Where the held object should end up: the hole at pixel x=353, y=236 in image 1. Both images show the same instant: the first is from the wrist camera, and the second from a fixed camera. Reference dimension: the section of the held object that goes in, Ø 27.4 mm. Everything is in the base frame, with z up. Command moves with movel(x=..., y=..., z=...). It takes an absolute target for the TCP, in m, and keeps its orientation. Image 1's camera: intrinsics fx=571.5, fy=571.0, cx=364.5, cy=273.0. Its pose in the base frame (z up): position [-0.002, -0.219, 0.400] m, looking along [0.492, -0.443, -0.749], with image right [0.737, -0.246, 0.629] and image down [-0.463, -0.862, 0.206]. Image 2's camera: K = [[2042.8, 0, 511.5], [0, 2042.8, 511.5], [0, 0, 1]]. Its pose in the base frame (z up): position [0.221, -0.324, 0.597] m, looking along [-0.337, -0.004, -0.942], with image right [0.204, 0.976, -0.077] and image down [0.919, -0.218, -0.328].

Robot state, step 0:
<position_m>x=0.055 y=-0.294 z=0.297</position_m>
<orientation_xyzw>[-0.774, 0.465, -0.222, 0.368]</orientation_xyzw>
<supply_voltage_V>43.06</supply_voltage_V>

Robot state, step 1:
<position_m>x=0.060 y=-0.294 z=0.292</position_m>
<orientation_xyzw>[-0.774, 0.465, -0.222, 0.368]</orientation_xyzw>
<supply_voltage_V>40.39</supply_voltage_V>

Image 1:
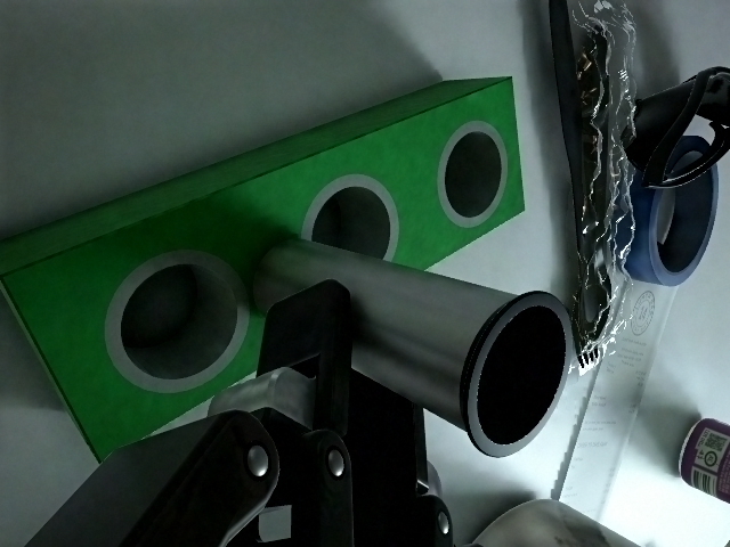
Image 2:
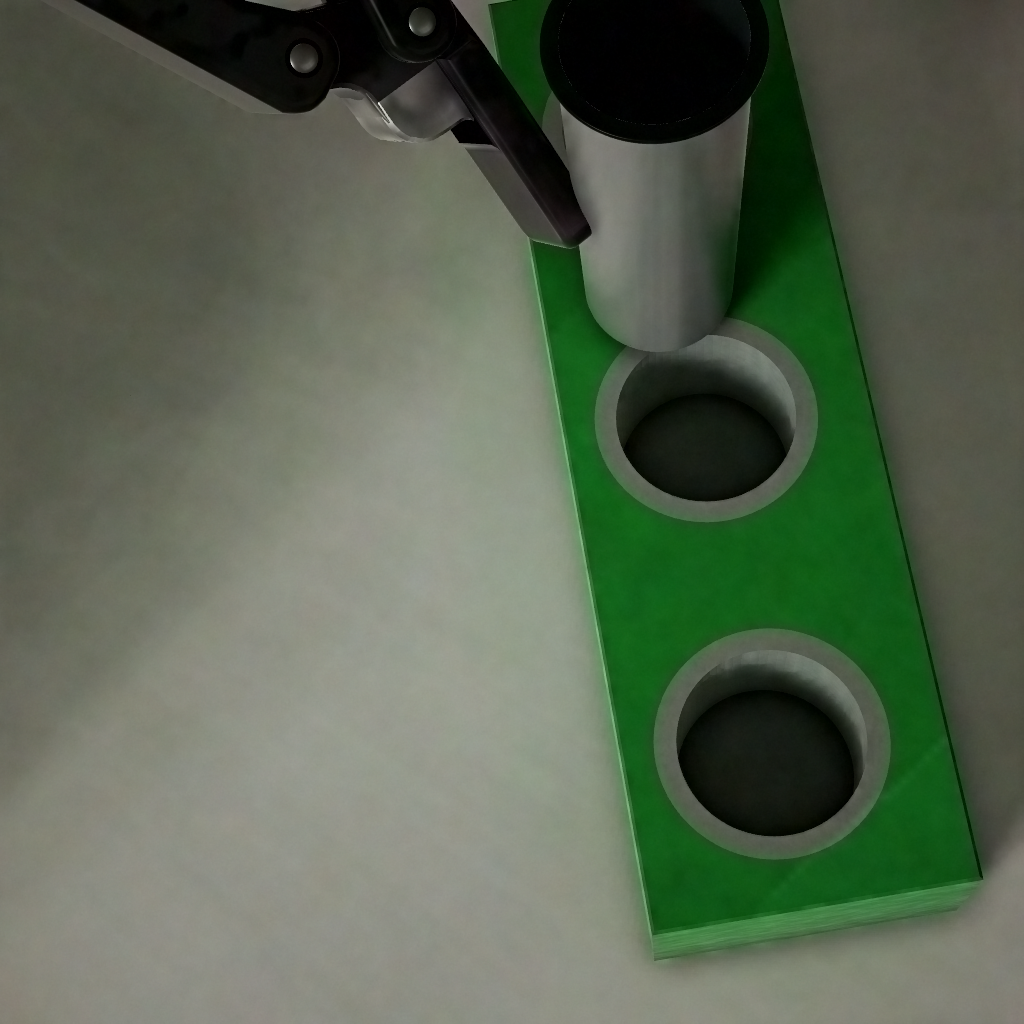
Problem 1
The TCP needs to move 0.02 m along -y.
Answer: movel(x=0.060, y=-0.314, z=0.292)
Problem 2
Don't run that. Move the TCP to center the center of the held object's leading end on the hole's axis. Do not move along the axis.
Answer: movel(x=0.086, y=-0.292, z=0.292)
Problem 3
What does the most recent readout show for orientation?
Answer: [-0.774, 0.465, -0.222, 0.368]
